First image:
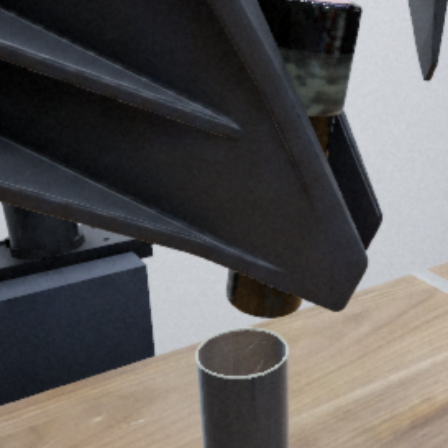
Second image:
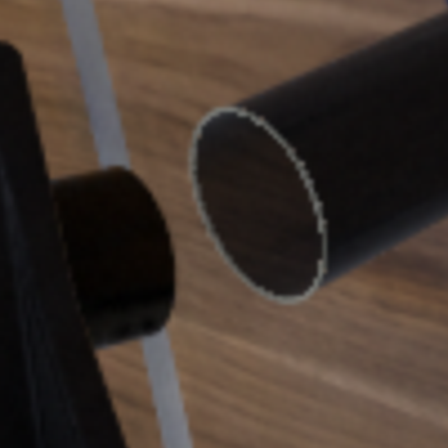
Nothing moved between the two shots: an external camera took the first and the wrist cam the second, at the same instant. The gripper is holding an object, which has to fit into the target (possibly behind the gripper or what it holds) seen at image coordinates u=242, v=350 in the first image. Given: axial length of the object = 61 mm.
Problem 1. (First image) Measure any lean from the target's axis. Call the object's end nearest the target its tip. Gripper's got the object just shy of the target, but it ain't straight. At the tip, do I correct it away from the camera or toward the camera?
Toward
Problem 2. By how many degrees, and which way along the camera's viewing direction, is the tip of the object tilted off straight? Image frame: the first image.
6° away from the camera
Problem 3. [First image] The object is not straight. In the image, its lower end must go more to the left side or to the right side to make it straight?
right
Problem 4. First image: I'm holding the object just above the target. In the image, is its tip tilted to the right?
No
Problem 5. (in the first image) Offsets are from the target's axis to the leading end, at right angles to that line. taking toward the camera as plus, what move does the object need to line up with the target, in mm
+4.4 mm
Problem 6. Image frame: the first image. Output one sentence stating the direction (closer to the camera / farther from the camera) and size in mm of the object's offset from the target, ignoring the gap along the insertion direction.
The object is 4.4 mm farther from the camera.
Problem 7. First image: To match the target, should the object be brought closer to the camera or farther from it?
Closer
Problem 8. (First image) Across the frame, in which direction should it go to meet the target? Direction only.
left
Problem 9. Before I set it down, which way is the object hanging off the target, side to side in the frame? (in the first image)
Right
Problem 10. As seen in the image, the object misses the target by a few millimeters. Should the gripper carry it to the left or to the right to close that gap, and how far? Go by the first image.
To the left, 4.9 mm
